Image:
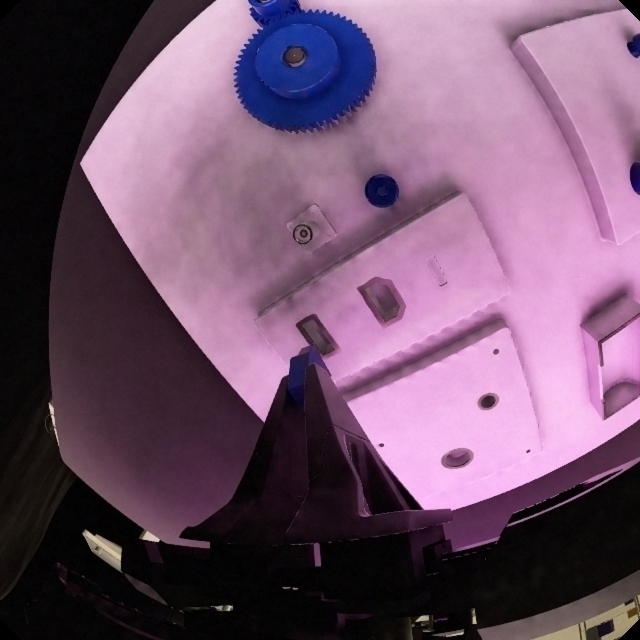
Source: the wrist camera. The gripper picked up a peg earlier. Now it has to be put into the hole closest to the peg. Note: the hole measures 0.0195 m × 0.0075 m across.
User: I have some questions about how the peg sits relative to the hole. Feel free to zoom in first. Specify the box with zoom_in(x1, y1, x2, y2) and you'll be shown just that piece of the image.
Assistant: zoom_in(250, 300, 390, 440)
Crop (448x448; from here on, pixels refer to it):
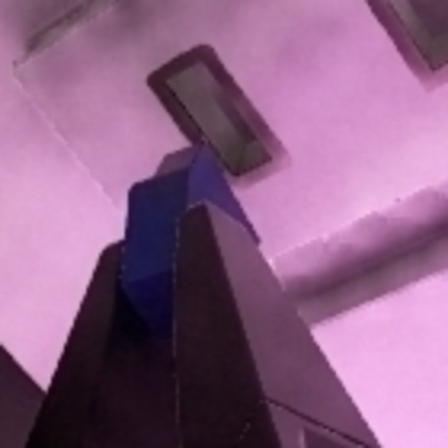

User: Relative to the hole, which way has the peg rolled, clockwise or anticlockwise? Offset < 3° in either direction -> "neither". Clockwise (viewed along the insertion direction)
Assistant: Clockwise

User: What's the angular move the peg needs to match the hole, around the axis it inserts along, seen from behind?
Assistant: 7 degrees counterclockwise

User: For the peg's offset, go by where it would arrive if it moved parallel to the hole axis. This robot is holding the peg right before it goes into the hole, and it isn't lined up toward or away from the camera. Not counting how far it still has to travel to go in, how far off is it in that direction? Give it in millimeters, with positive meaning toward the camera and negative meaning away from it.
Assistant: -6.3 mm

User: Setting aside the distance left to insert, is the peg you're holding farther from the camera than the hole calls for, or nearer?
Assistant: Farther

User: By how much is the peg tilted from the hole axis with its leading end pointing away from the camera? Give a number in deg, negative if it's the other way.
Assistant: 0

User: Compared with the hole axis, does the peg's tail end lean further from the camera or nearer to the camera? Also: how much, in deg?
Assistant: 0°

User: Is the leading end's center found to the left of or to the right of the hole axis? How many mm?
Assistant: 3.7 mm right

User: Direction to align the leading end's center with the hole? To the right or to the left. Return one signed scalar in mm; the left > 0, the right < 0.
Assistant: 3.7
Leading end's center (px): (213, 198)
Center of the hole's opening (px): (218, 121)
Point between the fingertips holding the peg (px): (173, 240)
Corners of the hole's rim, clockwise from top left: (163, 82), (202, 59), (273, 159), (234, 179)
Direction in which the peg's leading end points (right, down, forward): [0.20, -0.40, 0.89]
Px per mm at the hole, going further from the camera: 5.6
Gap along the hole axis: 10.6 mm
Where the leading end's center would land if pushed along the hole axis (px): (227, 162)
